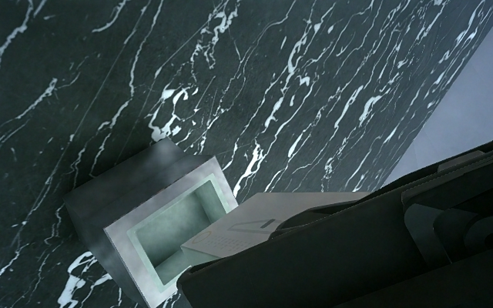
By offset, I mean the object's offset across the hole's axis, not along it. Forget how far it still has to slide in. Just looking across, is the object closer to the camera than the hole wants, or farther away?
farther away
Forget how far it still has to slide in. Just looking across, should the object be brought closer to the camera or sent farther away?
closer
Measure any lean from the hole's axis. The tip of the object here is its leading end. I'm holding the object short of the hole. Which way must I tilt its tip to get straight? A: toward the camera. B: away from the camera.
A
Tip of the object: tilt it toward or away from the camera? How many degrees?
Toward, 10°
